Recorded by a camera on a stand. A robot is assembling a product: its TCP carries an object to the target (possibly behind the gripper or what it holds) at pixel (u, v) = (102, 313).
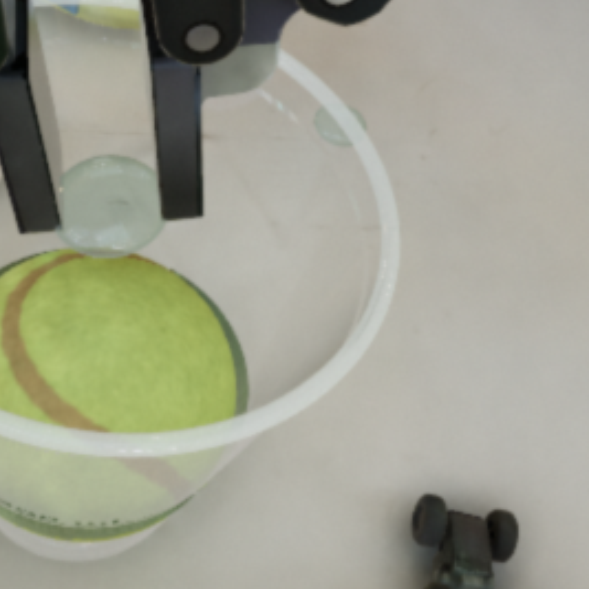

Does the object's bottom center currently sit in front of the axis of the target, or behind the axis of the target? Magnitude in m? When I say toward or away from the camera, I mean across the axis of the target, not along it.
Behind, 0.0034 m
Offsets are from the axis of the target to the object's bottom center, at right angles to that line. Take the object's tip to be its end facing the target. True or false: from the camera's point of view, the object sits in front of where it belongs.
False
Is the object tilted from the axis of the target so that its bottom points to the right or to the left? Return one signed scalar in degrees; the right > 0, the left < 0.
10
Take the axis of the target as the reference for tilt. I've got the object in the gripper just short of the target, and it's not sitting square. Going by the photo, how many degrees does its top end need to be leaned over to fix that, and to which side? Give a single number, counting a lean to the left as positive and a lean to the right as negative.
-10°
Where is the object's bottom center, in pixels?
(111, 215)
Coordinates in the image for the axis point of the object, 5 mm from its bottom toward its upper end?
(108, 198)
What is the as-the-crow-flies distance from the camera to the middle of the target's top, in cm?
18.6 cm
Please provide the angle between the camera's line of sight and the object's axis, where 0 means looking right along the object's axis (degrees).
37°
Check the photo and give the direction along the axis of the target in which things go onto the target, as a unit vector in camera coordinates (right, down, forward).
[-0.22, 0.57, 0.79]
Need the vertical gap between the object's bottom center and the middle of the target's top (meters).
0.0265 m
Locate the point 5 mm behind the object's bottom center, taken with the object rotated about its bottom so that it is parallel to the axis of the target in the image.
(113, 197)
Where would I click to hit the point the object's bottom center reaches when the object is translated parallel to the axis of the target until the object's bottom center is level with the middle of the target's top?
(99, 298)
